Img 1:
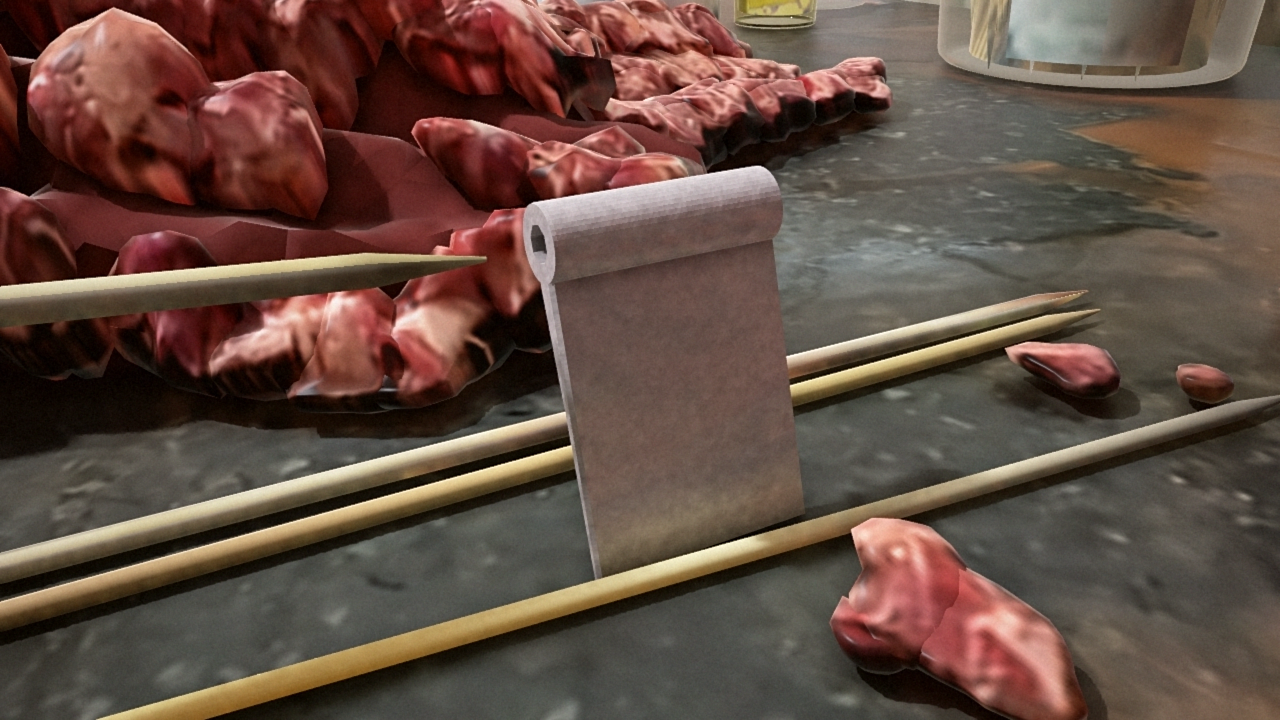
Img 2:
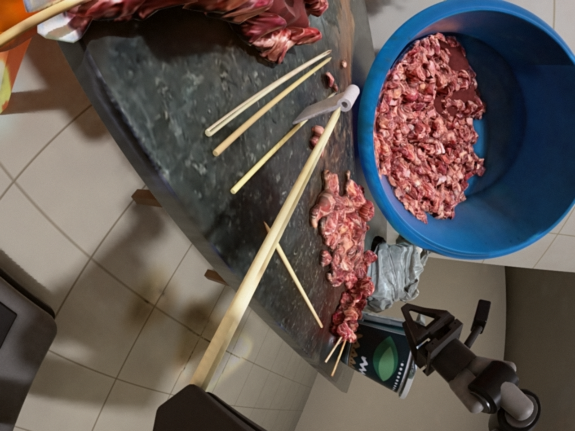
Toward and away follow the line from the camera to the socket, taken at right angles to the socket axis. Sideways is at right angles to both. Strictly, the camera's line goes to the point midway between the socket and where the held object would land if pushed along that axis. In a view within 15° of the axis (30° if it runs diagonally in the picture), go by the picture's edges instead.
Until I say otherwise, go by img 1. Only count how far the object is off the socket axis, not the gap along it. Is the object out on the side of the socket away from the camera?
Yes

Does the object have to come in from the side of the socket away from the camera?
Yes

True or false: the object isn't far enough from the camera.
False

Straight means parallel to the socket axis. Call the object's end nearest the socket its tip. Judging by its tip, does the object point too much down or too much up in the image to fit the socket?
down

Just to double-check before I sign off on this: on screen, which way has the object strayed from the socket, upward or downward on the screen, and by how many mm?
Downward, 0.7 mm
